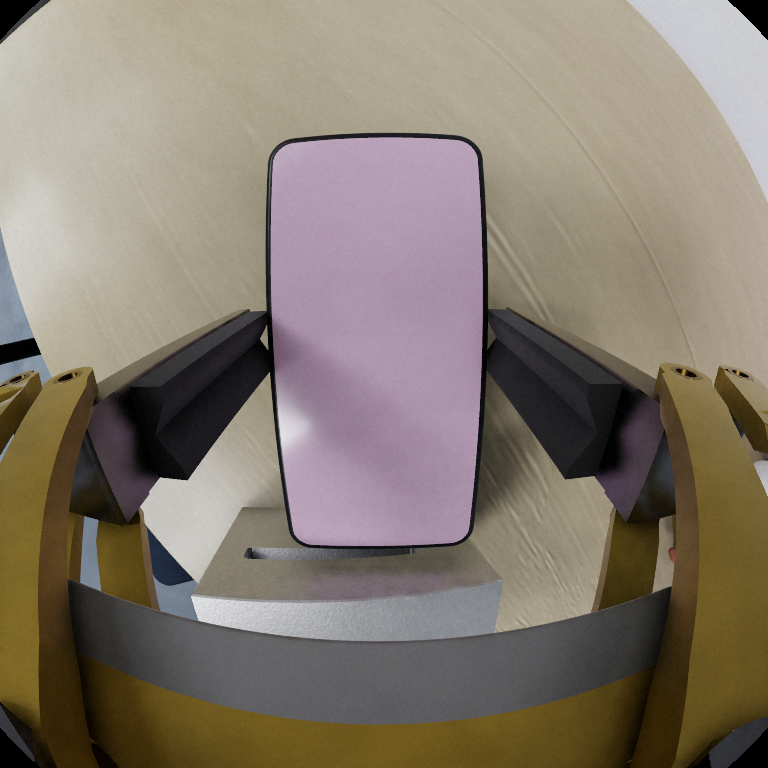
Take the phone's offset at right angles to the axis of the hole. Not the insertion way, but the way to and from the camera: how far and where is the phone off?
7 mm too close to the camera
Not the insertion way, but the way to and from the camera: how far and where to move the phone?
7 mm farther from the camera
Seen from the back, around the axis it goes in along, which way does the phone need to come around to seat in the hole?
Counterclockwise
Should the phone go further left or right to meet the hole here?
left
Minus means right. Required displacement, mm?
21 mm
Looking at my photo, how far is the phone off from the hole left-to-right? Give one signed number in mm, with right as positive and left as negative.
+21 mm
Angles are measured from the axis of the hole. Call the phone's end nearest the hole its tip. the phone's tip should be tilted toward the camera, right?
yes
